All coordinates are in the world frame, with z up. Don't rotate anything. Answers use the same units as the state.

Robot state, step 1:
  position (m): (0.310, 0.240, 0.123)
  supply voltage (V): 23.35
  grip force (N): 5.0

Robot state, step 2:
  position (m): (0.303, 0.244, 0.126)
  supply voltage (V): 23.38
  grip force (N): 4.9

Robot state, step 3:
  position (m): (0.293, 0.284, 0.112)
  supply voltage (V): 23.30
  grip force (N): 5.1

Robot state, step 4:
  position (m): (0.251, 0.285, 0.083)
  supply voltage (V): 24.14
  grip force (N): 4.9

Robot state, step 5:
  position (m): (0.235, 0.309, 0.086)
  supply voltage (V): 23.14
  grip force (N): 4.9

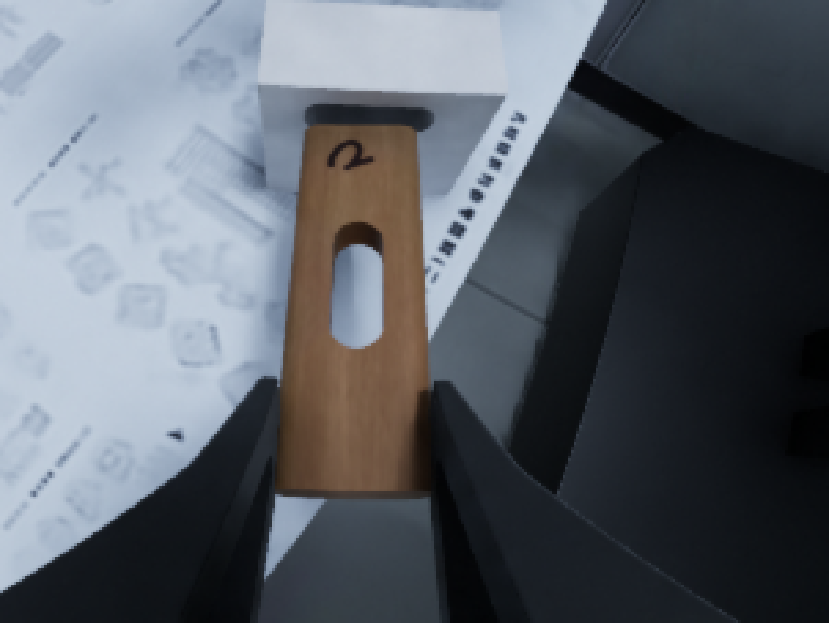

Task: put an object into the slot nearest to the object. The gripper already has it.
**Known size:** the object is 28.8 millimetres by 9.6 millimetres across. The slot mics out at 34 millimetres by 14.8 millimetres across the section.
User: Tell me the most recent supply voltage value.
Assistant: 23.14 V
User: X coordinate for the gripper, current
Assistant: 0.235
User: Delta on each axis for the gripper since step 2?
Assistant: (-0.068, 0.065, -0.040)
